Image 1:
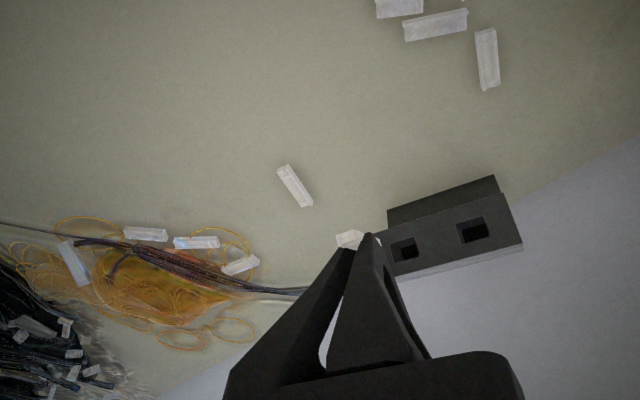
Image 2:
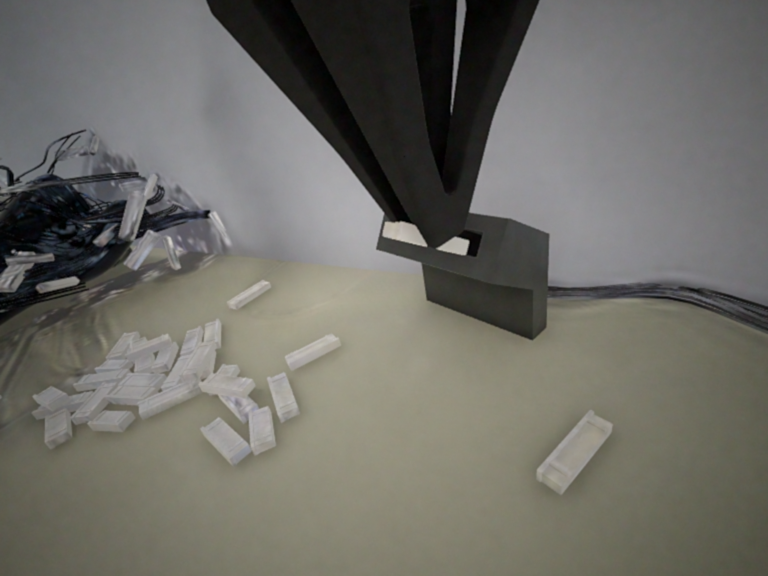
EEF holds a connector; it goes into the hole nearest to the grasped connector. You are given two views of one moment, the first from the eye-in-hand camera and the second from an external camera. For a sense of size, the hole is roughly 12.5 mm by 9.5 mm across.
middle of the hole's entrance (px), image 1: [404, 249]
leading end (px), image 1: [373, 246]
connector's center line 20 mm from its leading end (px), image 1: [356, 241]
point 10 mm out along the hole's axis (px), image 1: [398, 247]
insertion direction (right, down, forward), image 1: [0.46, 0.22, 0.86]
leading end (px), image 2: [458, 246]
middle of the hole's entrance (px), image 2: [466, 242]
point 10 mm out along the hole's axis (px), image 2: [450, 237]
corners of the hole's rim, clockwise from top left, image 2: [456, 227], [483, 232], [476, 257], [449, 251]
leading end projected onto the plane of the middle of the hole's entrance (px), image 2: [484, 252]
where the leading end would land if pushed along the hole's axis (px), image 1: [385, 250]

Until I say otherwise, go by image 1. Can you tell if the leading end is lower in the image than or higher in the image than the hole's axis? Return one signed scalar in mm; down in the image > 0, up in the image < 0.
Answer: 3.4

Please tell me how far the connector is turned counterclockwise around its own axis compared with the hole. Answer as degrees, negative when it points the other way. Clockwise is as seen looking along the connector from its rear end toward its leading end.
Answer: 1.5

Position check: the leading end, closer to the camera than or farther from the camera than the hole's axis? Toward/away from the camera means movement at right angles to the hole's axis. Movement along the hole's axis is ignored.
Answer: farther

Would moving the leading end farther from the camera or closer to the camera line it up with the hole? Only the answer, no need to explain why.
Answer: closer

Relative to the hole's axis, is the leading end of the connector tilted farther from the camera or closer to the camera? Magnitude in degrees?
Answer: 0.2 degrees farther
